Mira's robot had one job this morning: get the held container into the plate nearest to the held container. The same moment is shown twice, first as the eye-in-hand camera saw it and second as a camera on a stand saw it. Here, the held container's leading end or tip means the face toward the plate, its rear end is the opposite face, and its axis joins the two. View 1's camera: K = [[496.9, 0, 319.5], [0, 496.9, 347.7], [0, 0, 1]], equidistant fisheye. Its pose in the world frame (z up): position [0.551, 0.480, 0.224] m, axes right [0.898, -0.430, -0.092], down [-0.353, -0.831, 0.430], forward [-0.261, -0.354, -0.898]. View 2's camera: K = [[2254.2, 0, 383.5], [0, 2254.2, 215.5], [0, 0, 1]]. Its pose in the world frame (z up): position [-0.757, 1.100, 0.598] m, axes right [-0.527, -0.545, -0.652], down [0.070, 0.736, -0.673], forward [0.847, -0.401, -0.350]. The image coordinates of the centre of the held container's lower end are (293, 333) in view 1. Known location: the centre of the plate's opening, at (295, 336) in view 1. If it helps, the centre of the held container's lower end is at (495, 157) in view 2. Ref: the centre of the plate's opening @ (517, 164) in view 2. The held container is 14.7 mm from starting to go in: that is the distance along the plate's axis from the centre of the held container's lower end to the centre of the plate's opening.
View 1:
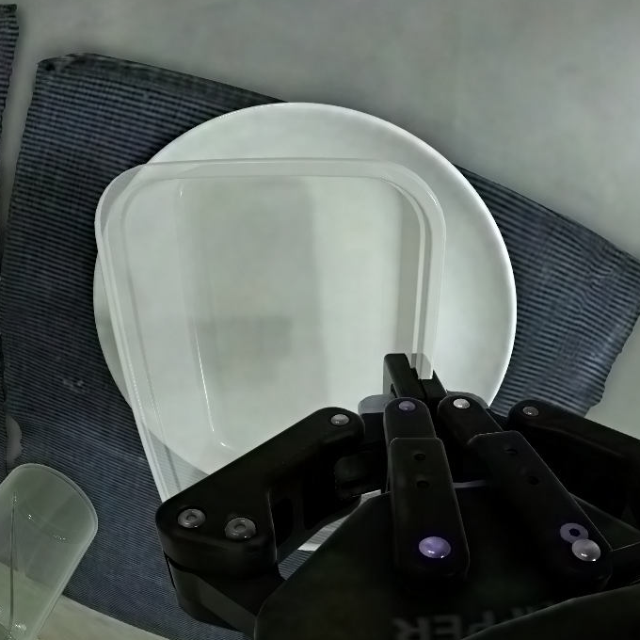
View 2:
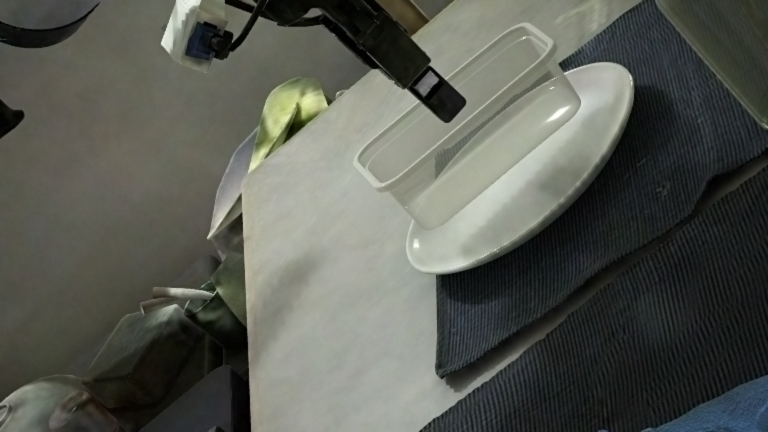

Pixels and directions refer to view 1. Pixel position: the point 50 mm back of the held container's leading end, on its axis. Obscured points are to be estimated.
(274, 407)
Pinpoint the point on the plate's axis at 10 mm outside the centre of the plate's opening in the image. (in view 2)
(508, 154)
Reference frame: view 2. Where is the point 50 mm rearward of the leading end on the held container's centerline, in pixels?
(451, 102)
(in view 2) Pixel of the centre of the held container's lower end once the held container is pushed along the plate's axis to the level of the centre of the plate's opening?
(508, 172)
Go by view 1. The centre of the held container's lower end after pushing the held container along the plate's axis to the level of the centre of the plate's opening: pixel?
(298, 319)
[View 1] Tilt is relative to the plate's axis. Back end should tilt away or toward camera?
toward
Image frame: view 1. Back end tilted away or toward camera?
away
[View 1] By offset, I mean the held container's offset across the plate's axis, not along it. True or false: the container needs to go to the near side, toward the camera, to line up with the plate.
False
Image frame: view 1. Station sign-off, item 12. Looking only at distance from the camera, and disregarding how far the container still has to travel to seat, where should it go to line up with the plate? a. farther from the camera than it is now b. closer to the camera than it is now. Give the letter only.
a
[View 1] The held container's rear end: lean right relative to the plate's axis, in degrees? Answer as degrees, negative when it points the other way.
+2
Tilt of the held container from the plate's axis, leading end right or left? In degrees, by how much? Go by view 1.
Left, 2 deg
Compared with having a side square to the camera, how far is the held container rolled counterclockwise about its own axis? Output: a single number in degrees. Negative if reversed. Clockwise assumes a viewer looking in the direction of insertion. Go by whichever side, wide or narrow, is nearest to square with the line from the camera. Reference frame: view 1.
+15
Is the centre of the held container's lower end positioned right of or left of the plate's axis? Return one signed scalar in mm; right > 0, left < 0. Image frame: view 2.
-8
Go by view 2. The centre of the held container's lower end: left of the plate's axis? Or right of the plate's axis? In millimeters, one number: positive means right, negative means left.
-8
